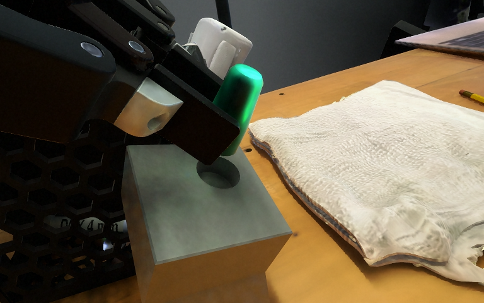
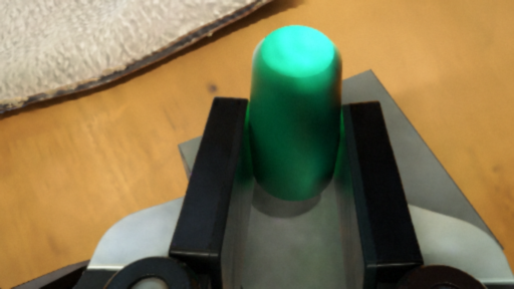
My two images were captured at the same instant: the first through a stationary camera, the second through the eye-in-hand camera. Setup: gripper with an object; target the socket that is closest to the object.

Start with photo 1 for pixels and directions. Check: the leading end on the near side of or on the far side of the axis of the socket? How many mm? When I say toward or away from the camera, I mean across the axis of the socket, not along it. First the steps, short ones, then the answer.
Photo 1: leading end at (218, 142), socket at (218, 171)
Photo 2: leading end at (292, 163), socket at (283, 177)
Let g be the gap along the axis, d the offset away from photo 1's camera, and s the offset to the right in photo 1
s ≈ -4.7 mm
In photo 1 it looks 11.9 mm out along the axis: 0.76 g + 0.65 d + 0.01 s = 11.9
In photo 2 it looks 1.6 mm across the axis (right is positive): -1.0 d + 0.01 s = 1.6
Solving: g = 17.1 mm, d = -1.6 mm
Final answer: Near side, 1.6 mm
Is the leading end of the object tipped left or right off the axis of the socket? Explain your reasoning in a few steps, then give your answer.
Leading end at (218, 142)
30 mm back along its center line: (245, 82)
If it were straight, that would be at (239, 81)
The difference has a component of 6.1 px right
At about 2.65 px/mm, that's 6.1 / 2.65 = 2.3 mm
Its back end leans asin(2.3 / 30) = 4° that way, so its leading end points left
Final answer: Left
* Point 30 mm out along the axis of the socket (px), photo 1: (238, 120)
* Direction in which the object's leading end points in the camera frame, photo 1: [-0.39, 0.73, 0.56]
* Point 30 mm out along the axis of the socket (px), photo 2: (292, 112)
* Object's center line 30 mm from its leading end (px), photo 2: (304, 66)
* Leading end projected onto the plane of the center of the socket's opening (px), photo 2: (287, 195)
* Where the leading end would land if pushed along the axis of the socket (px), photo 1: (208, 170)
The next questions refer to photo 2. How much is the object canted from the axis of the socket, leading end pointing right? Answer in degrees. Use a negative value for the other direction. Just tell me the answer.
1
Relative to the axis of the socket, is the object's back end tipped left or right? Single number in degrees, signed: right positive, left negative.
-1
